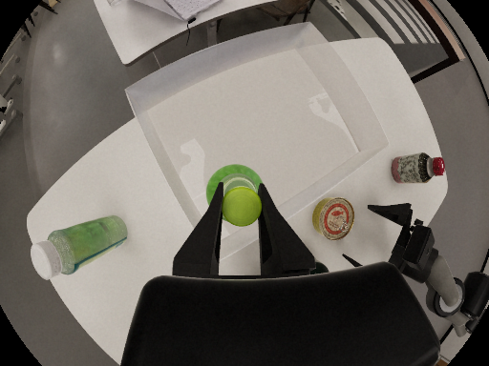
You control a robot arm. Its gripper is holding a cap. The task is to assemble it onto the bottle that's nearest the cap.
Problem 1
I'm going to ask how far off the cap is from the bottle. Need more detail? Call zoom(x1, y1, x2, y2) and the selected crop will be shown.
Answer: zoom(190, 150, 290, 250)
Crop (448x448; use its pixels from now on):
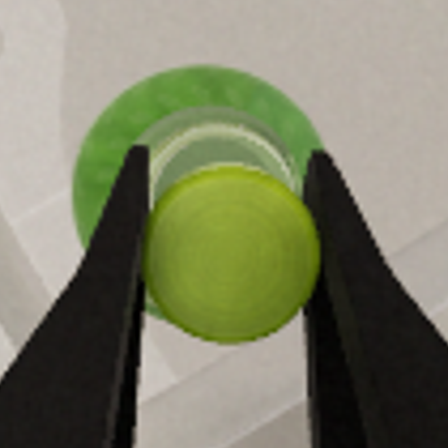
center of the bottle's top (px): (223, 206)
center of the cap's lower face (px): (228, 249)
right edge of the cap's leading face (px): (313, 248)
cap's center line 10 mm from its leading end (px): (230, 256)
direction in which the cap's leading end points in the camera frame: [-0.06, -0.01, 1.00]
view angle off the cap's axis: 8°
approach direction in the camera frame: [-0.12, 0.02, 0.99]
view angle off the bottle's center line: 6°
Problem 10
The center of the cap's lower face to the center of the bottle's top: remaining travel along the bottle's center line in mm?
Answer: Hard to tell from nearly end-on: about 0 to 16 mm. A look from the side would settle it.
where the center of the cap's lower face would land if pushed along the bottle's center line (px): (226, 247)
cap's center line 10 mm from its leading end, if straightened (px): (234, 255)
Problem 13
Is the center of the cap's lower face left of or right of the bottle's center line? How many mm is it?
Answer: 0 mm
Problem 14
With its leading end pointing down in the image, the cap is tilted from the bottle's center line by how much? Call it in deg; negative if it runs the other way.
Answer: -1
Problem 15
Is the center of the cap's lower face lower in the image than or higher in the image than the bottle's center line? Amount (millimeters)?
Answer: 7 mm lower
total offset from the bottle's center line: 7 mm
